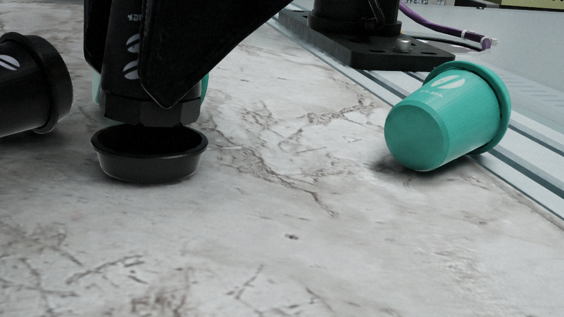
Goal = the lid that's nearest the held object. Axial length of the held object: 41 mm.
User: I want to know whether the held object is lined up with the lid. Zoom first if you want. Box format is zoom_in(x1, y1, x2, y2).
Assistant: zoom_in(40, 10, 240, 210)
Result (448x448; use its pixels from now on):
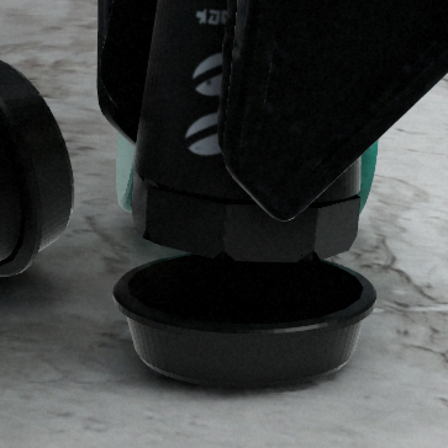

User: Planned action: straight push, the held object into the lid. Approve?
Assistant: No. Swing the held object's top 4 degrees left and 2 degrees closer to the camera, pivoting on its leading end. Then guide it straight in.
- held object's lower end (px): [243, 233]
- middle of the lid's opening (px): [247, 285]
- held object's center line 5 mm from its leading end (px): [246, 198]
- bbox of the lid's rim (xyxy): [127, 252, 361, 324]
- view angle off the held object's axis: 76 degrees
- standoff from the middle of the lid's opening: 7.6 mm
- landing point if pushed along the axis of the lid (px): [242, 285]
